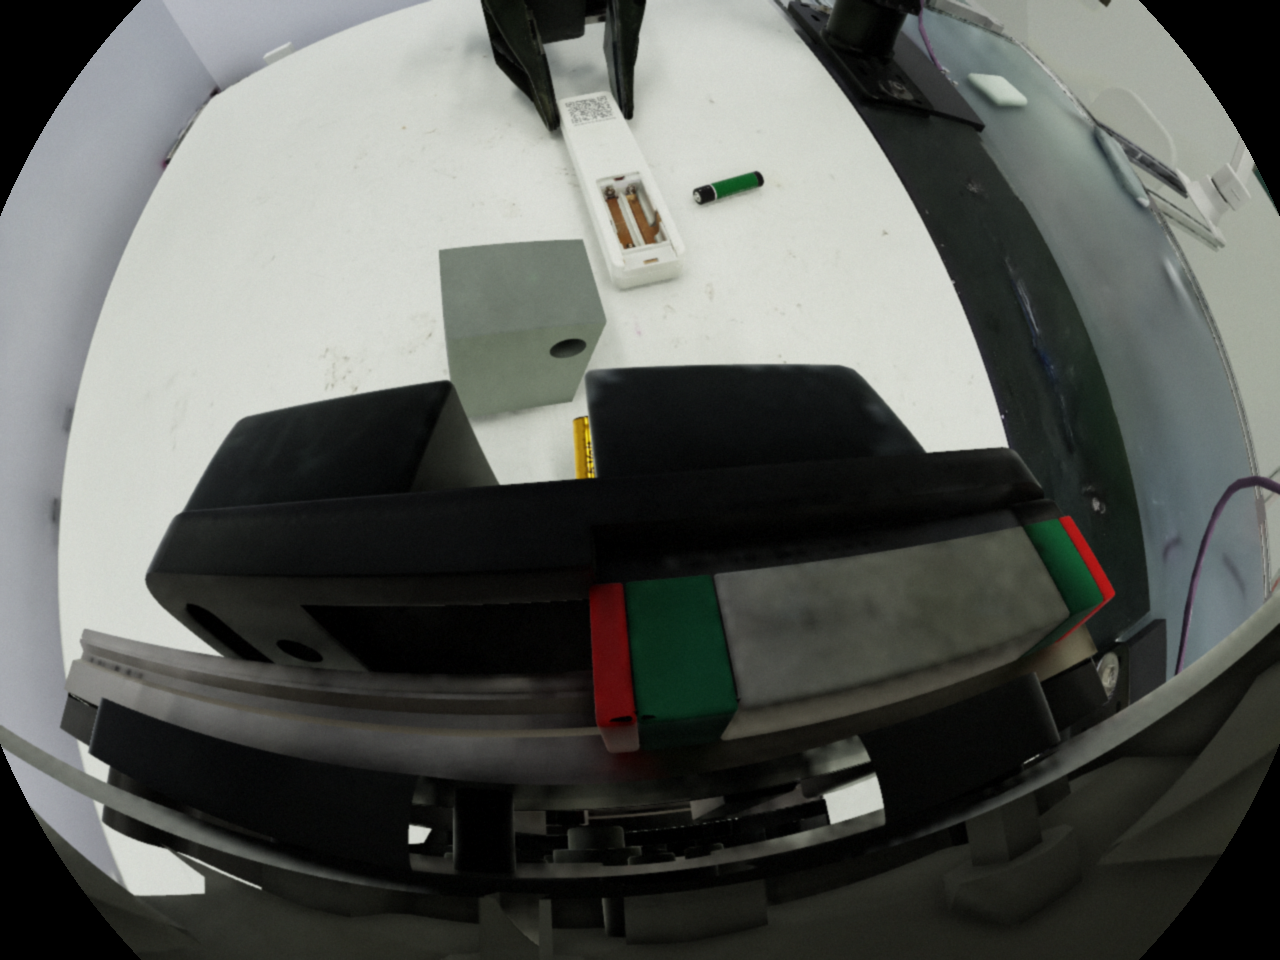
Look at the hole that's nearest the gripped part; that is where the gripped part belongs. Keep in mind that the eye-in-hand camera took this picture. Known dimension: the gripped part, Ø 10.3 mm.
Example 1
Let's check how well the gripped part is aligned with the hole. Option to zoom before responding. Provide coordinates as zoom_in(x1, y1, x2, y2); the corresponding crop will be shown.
zoom_in(470, 280, 680, 490)
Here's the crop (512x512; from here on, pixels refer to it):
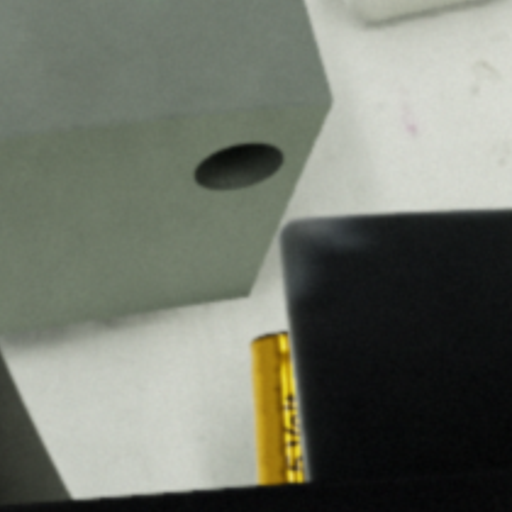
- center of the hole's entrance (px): (239, 167)
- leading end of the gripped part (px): (286, 339)
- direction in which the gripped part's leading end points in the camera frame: [-0.07, -0.99, 0.11]
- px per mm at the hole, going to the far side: 3.3
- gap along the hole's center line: 26.3 mm
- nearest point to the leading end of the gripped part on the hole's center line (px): (280, 334)
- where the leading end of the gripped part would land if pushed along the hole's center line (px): (244, 174)
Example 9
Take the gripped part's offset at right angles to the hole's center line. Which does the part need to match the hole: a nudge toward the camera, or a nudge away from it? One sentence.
It needs a nudge toward the camera.
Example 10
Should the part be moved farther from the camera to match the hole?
No
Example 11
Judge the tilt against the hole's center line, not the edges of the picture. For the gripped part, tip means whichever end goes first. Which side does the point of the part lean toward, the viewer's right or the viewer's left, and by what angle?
The viewer's right, 11°
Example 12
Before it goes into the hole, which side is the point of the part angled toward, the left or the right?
It's angled toward the right.
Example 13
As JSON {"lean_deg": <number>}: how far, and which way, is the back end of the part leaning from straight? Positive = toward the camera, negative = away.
{"lean_deg": -6}
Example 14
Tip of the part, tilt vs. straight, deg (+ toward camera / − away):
6°
